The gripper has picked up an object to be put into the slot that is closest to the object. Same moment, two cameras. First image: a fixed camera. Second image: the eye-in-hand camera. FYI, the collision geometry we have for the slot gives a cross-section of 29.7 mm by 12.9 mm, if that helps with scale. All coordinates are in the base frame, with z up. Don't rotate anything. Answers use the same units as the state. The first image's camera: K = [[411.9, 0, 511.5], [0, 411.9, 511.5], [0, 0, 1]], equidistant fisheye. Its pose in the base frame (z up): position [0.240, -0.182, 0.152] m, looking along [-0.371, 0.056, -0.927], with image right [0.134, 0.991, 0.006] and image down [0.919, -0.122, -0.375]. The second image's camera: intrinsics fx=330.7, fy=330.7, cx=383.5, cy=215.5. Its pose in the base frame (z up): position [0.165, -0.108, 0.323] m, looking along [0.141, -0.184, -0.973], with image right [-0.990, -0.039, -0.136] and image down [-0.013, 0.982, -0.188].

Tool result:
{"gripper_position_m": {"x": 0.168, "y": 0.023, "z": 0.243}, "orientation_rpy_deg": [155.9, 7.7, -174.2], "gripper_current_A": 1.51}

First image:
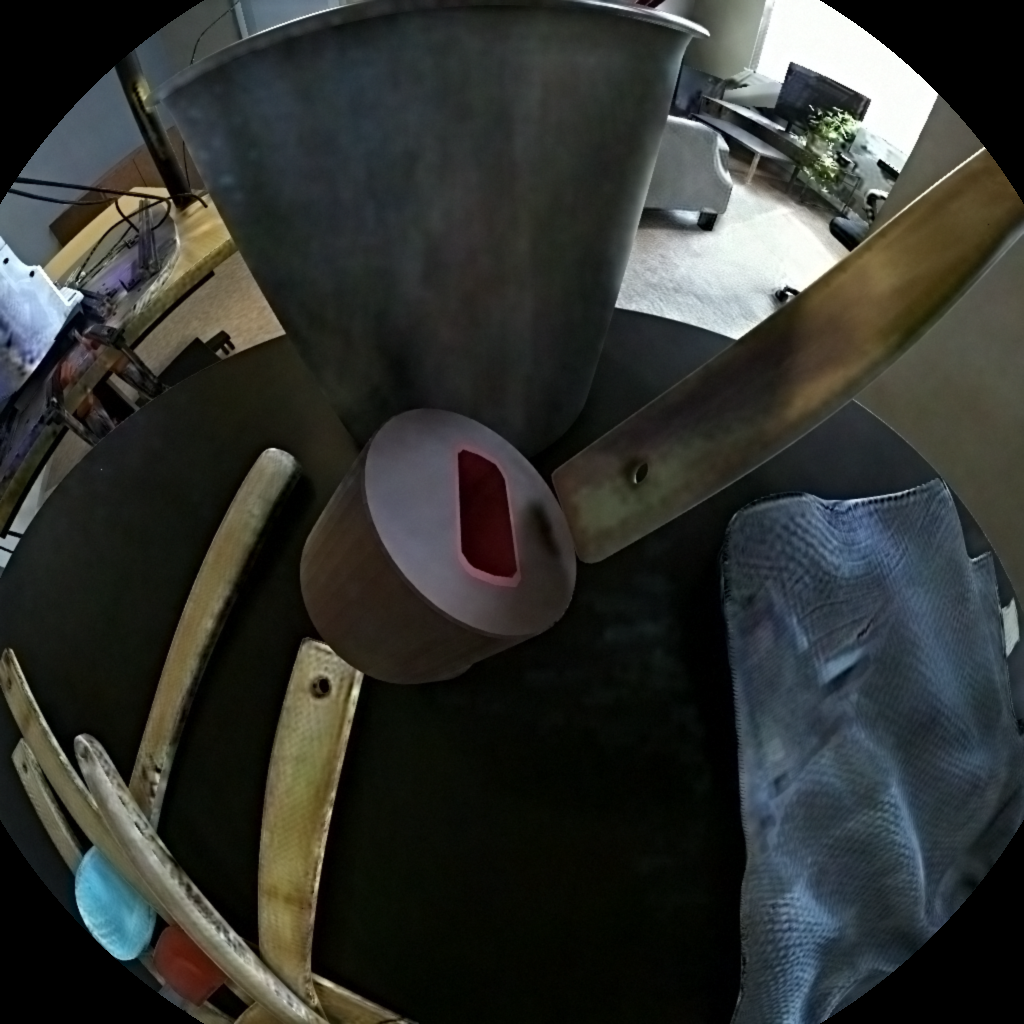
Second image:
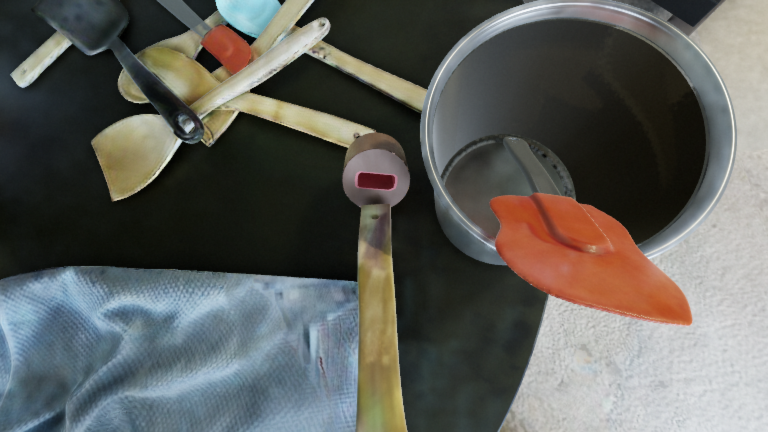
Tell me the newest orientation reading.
[155.9, 7.7, -174.2]

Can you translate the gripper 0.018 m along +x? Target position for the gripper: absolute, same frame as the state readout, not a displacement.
{"x": 0.186, "y": 0.023, "z": 0.243}

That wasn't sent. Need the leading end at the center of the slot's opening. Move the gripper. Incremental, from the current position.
{"x": -0.001, "y": -0.018, "z": 0.010}
